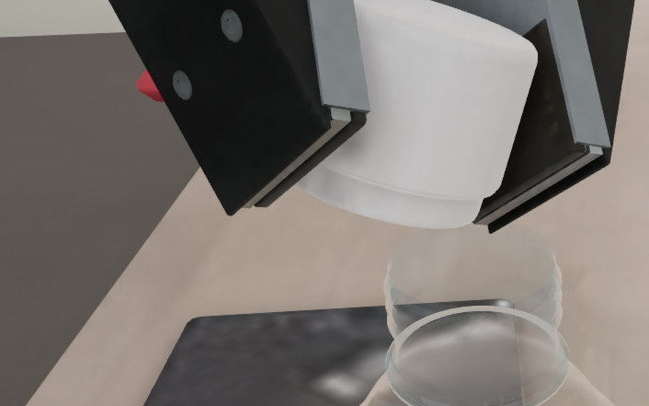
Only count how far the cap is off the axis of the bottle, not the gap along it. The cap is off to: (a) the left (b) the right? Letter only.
a

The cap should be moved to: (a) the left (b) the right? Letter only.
b

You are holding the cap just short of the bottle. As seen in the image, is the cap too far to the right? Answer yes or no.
No

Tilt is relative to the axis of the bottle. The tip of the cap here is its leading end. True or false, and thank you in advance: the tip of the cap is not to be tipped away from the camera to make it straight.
False

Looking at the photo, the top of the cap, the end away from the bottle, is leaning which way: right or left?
right

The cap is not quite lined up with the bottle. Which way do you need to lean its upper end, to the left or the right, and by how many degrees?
To the left, 20°

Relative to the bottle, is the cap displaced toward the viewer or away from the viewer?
Toward the viewer

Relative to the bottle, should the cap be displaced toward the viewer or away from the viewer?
Away from the viewer
